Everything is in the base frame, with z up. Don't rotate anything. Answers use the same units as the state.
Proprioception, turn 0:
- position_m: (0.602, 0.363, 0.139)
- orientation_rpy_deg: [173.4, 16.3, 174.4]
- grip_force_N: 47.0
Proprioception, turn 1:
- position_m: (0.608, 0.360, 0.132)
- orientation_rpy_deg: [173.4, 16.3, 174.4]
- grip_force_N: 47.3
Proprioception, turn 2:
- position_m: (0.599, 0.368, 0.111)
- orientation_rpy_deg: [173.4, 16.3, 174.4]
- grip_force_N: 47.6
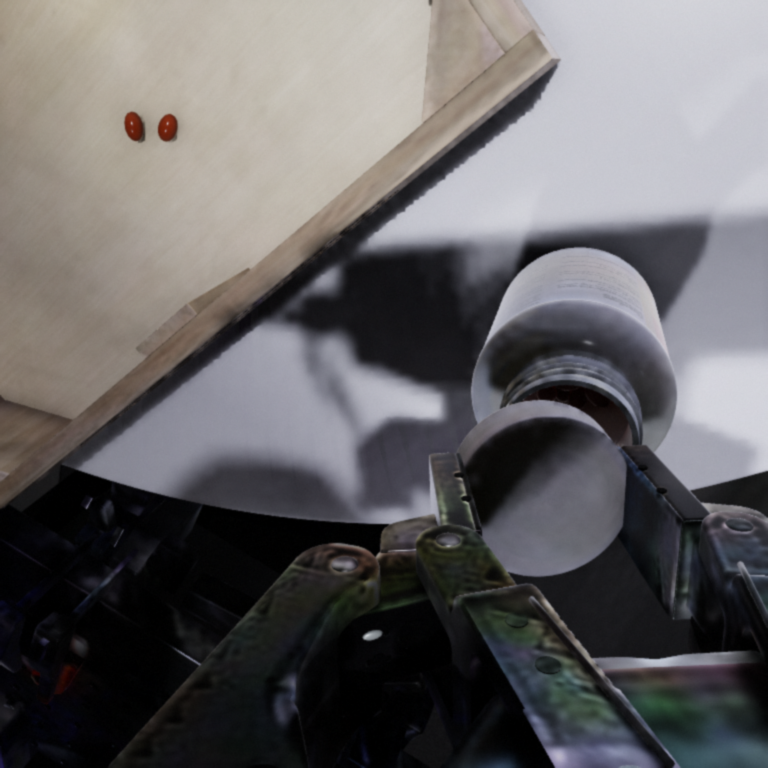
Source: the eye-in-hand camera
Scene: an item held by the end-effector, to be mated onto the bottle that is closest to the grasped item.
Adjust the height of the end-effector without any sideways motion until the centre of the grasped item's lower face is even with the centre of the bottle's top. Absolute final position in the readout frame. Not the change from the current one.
(0.599, 0.368, 0.098)
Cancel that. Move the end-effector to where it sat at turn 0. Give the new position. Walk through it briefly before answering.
Now at (0.599, 0.368, 0.111)
Move by (0.003, -0.005, 0.028)
x: 0.599 + 0.003 = 0.602
y: 0.368 - 0.005 = 0.363
z: 0.111 + 0.028 = 0.139
Answer: (0.602, 0.363, 0.139)
